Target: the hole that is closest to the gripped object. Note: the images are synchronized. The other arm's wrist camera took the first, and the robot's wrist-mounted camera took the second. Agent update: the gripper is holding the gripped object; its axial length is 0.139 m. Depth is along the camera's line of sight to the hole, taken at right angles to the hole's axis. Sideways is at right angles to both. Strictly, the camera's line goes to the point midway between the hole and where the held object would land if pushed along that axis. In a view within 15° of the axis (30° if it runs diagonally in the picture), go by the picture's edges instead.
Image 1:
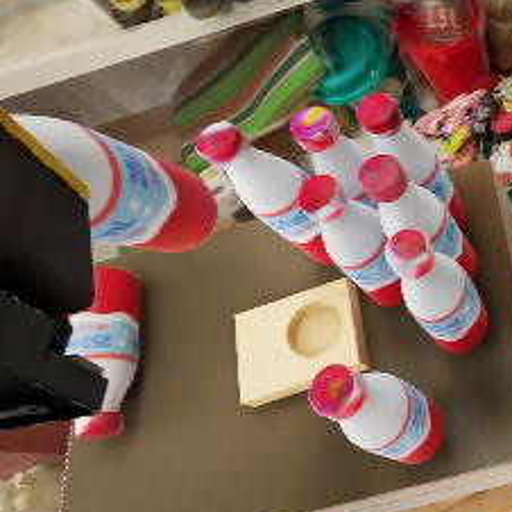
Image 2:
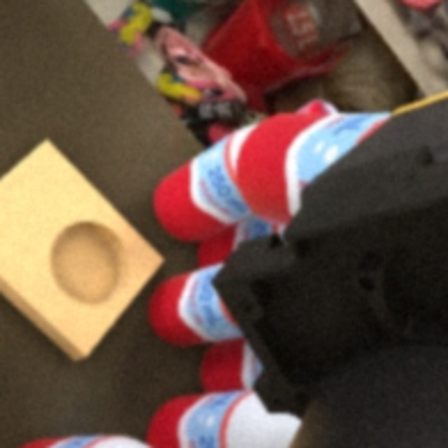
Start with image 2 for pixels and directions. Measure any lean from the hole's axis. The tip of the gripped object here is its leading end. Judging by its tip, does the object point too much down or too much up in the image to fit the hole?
up

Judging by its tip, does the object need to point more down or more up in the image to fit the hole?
down
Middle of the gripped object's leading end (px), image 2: (281,168)

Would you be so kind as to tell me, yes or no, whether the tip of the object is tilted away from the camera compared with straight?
Yes

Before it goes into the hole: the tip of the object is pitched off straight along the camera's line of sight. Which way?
Away from the lens
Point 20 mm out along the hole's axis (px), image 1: (298,320)
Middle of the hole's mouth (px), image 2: (90,262)
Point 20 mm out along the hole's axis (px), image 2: (106,253)
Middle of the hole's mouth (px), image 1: (313,328)
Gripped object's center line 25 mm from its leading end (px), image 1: (146,202)
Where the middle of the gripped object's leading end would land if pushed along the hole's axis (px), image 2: (126,253)

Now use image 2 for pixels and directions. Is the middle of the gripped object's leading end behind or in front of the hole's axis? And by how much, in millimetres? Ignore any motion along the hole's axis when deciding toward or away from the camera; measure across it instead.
22.8 mm behind

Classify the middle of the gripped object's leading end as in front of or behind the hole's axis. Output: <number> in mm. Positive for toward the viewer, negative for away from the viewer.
-22.8
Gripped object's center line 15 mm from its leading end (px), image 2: (298,170)
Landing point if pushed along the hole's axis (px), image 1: (324,301)
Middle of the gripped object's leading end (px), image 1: (175,210)
